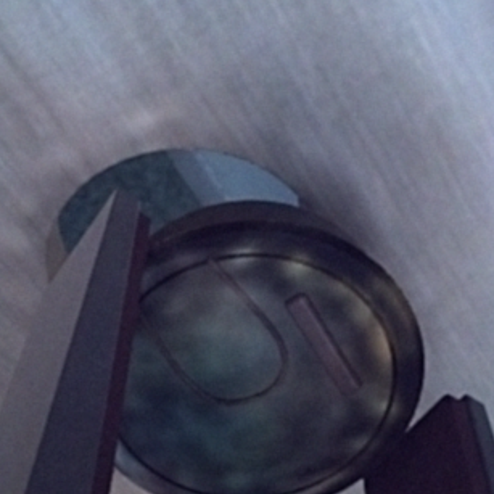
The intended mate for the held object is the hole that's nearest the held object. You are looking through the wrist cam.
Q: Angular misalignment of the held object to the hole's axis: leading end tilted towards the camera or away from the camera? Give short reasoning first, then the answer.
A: If it were straight, the held object would be seen about 39° from end-on
It's seen about 31° from end-on
Its tail end leans 39 - 31 = 8° towards the camera, so its leading end points away from the camera
=> away
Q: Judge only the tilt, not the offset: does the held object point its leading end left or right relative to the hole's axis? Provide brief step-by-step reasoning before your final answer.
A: Leading end at (247, 328)
10 mm back along its center line: (250, 363)
If it were straight, that would be at (248, 371)
The difference has a component of 1.9 px right
At about 7.0 px/mm, that's 1.9 / 7.0 = 0.3 mm
Its tail end leans asin(0.3 / 10) = 2° that way, so its leading end points left
=> left
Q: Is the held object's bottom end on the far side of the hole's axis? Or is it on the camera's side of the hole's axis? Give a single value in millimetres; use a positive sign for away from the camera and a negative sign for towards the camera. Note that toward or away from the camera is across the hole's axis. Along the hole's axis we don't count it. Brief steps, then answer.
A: Leading end at (247, 328), hole at (184, 271)
Gap along the axis ≈ 15.3 mm
Pushed straight in, it lands at (244, 269)
Its miss has a component of 1.9 px towards the camera
Scale that way ≈ 5.04 px/mm
Offset = 1.9 / 5.04 = 0.4 mm
=> -0.4
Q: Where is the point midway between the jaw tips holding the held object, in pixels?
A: (267, 355)
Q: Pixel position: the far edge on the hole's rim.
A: (187, 376)
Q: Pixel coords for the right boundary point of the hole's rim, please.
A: (324, 270)
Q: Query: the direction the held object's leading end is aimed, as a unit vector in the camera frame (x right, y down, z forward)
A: [0.01, -0.51, 0.86]
